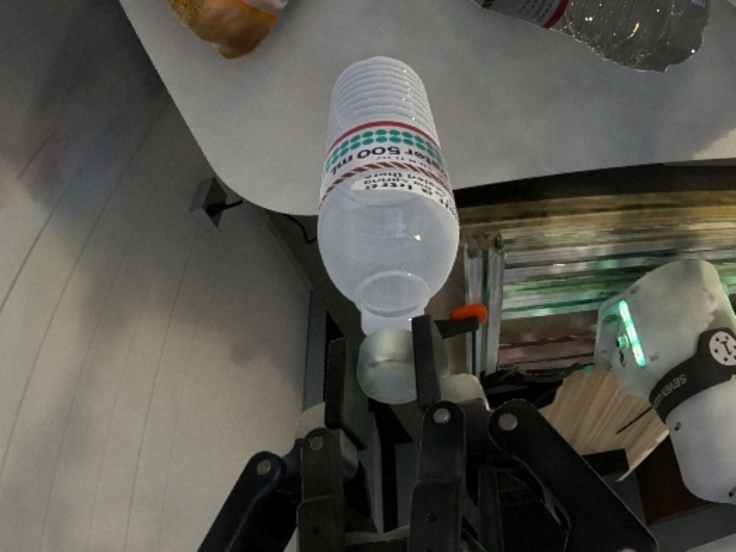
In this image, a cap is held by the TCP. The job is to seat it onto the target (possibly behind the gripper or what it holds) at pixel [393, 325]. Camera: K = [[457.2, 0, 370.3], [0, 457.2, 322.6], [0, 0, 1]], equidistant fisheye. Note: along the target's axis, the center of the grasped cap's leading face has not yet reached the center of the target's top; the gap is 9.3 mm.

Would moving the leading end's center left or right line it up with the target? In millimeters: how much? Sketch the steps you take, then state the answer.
Leading end at [395, 354], target at [393, 325]
Gap along the axis ≈ 9.3 mm
Pushed straight on, it lands at [394, 334]
Its miss has a component of 0.1 px right
Scale that way ≈ 2.62 px/mm
Offset = 0.1 / 2.62 = 0.0 mm
Answer: 0.0 mm
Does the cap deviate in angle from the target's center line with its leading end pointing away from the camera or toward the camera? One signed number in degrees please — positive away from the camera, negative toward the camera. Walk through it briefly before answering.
Leading end at [395, 354]
10 mm back along its center line: [394, 374]
If it were straight, that would be at [396, 377]
The difference has a component of 3.0 px toward the camera
At about 1.32 px/mm, that's 3.0 / 1.32 = 2.3 mm
Its back end leans asin(2.3 / 10) = 13° that way, so its leading end points away from the camera
Answer: 13
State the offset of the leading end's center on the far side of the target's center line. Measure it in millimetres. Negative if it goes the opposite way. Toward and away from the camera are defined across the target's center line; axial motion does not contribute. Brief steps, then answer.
Leading end at [395, 354], target at [393, 325]
Gap along the axis ≈ 9.3 mm
Pushed straight on, it lands at [394, 334]
Its miss has a component of 8.5 px away from the camera
Scale that way ≈ 1.48 px/mm
Offset = 8.5 / 1.48 = 5.7 mm
Answer: 5.7
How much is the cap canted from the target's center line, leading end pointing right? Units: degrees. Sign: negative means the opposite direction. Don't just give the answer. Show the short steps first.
Leading end at [395, 354]
10 mm back along its center line: [394, 374]
If it were straight, that would be at [396, 377]
The difference has a component of 1.8 px left
At about 2.76 px/mm, that's 1.8 / 2.76 = 0.7 mm
Its back end leans asin(0.7 / 10) = 4° that way, so its leading end points right
Answer: 4
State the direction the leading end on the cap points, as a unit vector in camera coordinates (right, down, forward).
[0.06, -0.67, 0.74]
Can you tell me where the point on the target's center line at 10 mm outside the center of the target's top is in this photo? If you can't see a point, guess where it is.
[394, 348]
